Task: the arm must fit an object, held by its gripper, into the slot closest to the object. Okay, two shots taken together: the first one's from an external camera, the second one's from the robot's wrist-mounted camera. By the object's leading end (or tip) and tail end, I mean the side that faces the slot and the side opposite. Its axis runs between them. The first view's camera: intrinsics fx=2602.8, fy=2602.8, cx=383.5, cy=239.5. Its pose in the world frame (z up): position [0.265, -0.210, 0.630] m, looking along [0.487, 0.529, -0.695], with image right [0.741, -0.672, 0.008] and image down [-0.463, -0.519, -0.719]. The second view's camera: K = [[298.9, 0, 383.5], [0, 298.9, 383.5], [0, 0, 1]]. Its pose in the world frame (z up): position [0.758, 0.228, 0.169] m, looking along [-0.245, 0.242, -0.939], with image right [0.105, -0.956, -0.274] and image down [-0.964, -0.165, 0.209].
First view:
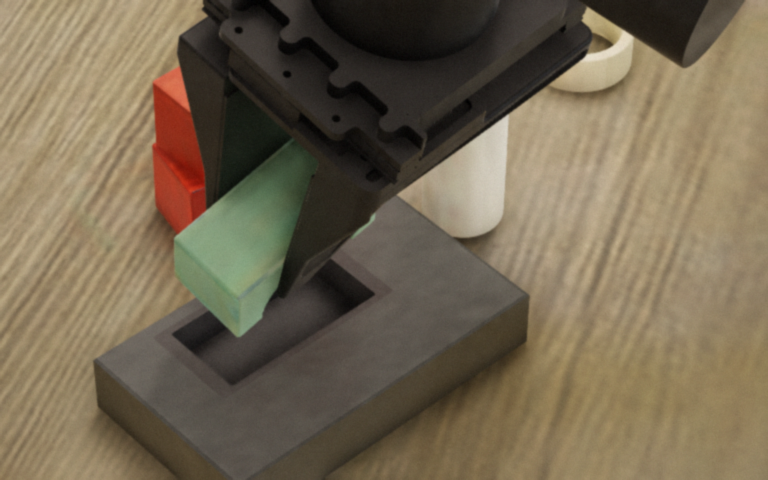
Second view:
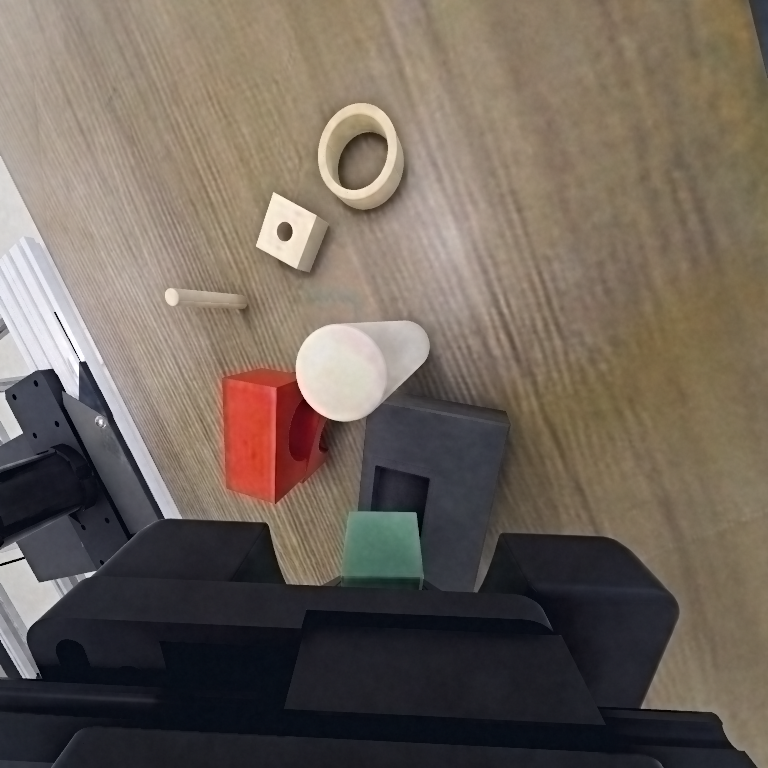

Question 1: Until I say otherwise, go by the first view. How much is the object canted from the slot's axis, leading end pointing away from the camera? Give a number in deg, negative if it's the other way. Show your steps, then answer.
Leading end at (275, 248)
20 mm back along its center line: (276, 220)
If it were straight, that would be at (274, 202)
The difference has a component of 15.7 px toward the camera
At about 2.2 px/mm, that's 15.7 / 2.2 = 7.1 mm
Its tail end leans asin(7.1 / 20) = 21° that way, so its leading end points away from the camera
Answer: 21

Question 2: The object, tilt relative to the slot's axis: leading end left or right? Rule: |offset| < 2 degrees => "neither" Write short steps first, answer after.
Leading end at (275, 248)
20 mm back along its center line: (276, 220)
If it were straight, that would be at (274, 202)
The difference has a component of 1.3 px right
At about 3.2 px/mm, that's 1.3 / 3.2 = 0.4 mm
Its tail end leans asin(0.4 / 20) = 1° that way, so its leading end points left
Answer: neither

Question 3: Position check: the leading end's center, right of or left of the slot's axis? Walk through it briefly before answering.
Leading end at (275, 248), slot at (274, 314)
Gap along the axis ≈ 28.9 mm
Pushed straight in, it lands at (277, 311)
Its miss has a component of 3.2 px right
Scale that way ≈ 3.07 px/mm
Offset = 3.2 / 3.07 = 1.0 mm
Answer: right

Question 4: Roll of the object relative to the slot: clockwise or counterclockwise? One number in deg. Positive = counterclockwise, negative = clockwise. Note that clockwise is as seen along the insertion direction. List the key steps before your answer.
Across its leading end, its midline runs from (205, 307) to (343, 189)
Matched to the slot, that would run from (202, 304) to (346, 192)
So it's rolled about 3° counterclockwise
Answer: 3
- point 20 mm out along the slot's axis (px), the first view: (273, 270)
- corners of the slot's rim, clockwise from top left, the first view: (170, 334), (314, 245), (376, 294), (231, 386)
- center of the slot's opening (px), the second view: (395, 519)
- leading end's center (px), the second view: (381, 554)
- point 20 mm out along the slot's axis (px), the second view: (386, 544)
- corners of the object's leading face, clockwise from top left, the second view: (348, 509), (416, 510), (408, 591), (352, 591)
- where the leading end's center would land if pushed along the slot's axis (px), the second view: (395, 517)

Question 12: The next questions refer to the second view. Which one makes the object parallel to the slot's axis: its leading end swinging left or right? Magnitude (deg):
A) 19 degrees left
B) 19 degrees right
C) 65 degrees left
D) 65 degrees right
B

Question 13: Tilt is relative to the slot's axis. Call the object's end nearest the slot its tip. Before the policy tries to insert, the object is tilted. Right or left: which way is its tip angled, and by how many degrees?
Left, 19 degrees

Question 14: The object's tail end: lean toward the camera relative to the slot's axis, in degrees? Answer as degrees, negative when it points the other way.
-9

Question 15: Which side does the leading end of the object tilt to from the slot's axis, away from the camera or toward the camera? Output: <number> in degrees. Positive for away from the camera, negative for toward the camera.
-9
